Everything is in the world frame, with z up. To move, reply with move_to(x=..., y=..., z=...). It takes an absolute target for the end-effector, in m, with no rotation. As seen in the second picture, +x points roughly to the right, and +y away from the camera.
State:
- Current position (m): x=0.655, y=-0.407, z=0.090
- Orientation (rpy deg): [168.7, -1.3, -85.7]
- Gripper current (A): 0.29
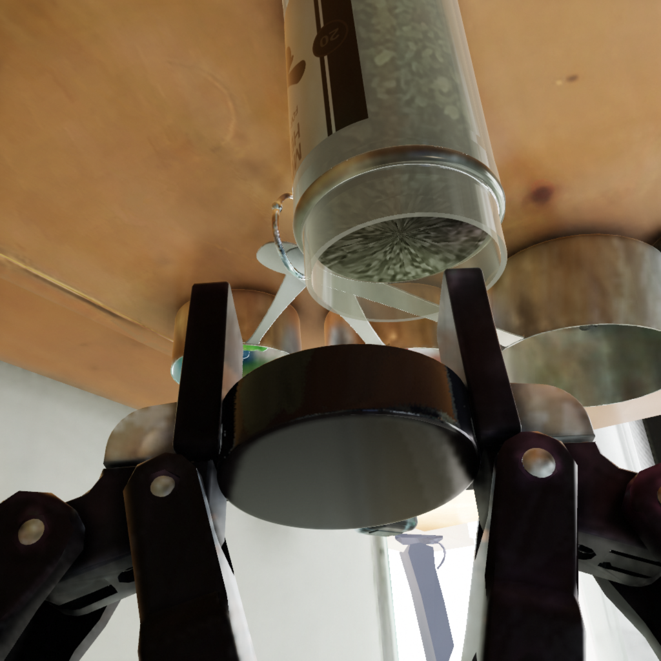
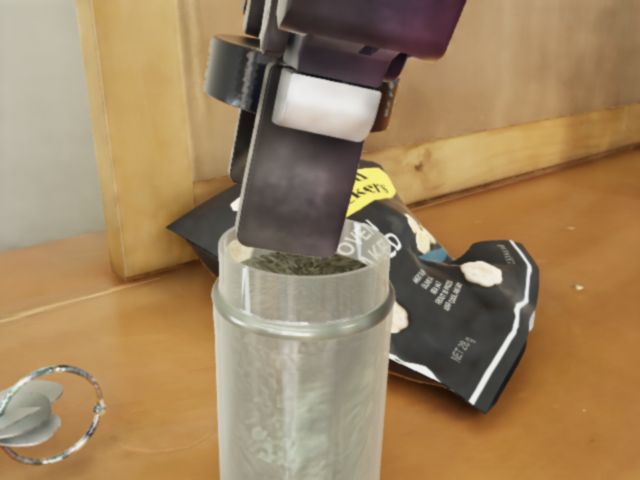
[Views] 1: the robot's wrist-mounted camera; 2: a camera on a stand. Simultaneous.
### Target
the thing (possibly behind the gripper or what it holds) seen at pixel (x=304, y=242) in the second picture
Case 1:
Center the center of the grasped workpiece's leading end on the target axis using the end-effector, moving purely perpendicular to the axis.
move_to(x=0.656, y=-0.421, z=0.090)
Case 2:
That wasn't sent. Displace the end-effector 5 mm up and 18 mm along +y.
move_to(x=0.655, y=-0.389, z=0.095)
